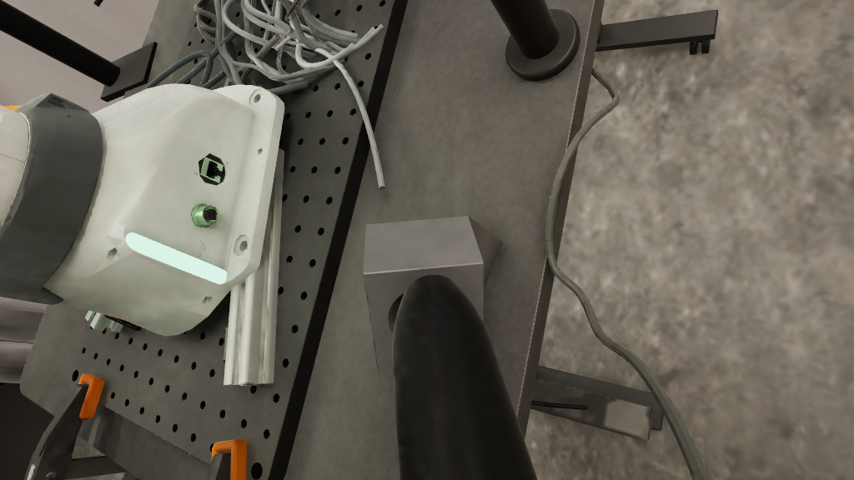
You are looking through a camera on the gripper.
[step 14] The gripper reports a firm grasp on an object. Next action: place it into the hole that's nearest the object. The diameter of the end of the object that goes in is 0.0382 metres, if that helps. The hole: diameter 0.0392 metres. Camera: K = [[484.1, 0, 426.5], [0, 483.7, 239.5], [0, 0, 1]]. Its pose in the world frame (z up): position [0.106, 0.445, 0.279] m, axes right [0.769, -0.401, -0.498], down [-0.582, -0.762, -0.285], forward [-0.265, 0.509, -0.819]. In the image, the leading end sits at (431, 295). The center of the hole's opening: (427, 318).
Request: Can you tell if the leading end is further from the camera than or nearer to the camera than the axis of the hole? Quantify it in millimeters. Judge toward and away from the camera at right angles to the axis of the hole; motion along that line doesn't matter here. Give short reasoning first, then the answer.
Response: Leading end at (431, 295), hole at (427, 318)
Gap along the axis ≈ 15.3 mm
Pushed straight in, it lands at (428, 276)
Its miss has a component of 41.2 px nearer to the camera
Scale that way ≈ 1.65 px/mm
Offset = 41.2 / 1.65 = 25.0 mm
Final answer: nearer, 25.0 mm
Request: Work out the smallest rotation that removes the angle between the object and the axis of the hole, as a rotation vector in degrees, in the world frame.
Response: [-2, 0, 0]
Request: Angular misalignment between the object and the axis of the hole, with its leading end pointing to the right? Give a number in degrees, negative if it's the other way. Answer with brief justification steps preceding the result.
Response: Leading end at (431, 295)
50 mm back along its center line: (446, 381)
If it were straight, that would be at (443, 379)
The difference has a component of 3.4 px to the right
At about 2.79 px/mm, that's 3.4 / 2.79 = 1.2 mm
Its tail end leans asin(1.2 / 50) = 1° that way, so its leading end points to the left
Final answer: -1
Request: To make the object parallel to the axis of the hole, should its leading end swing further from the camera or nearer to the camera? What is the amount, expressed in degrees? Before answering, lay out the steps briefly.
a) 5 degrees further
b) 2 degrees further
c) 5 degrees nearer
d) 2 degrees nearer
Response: Leading end at (431, 295)
50 mm back along its center line: (446, 381)
If it were straight, that would be at (443, 379)
The difference has a component of 2.7 px further from the camera
At about 2.0 px/mm, that's 2.7 / 2.0 = 1.4 mm
Its tail end leans asin(1.4 / 50) = 2° that way, so its leading end points nearer to the camera
Final answer: b
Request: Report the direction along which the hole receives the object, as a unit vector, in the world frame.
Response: [0.00, 0.85, -0.53]
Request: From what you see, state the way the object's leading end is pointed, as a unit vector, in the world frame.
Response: [-0.01, 0.87, -0.49]
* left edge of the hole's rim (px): (388, 323)
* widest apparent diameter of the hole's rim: 78 px
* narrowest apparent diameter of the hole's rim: 61 px
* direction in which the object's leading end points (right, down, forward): [-0.11, -0.52, 0.85]
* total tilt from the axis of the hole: 2 degrees
